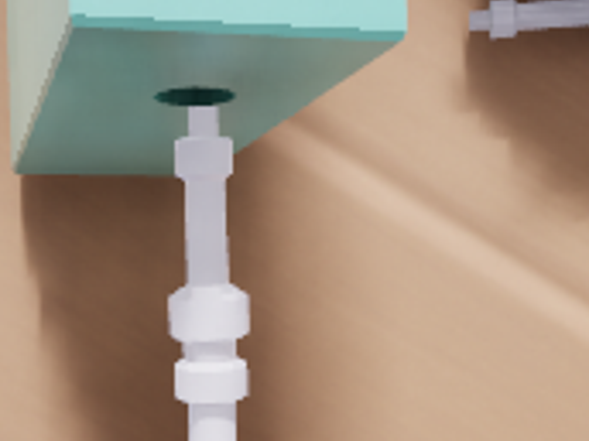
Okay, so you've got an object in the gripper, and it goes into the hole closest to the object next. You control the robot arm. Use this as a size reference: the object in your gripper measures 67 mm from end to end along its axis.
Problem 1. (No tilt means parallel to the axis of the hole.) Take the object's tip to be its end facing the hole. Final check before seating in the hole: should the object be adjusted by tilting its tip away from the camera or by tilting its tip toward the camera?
It should be adjusted by tilting its tip 11° away from the camera.
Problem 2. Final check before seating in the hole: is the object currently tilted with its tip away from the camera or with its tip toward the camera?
It is tilted with its tip 11° toward the camera.
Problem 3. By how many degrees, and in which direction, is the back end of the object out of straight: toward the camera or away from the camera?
11°, away from the camera
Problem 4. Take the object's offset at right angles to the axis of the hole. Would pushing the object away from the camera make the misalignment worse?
No
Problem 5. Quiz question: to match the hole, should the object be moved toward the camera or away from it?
Away from it
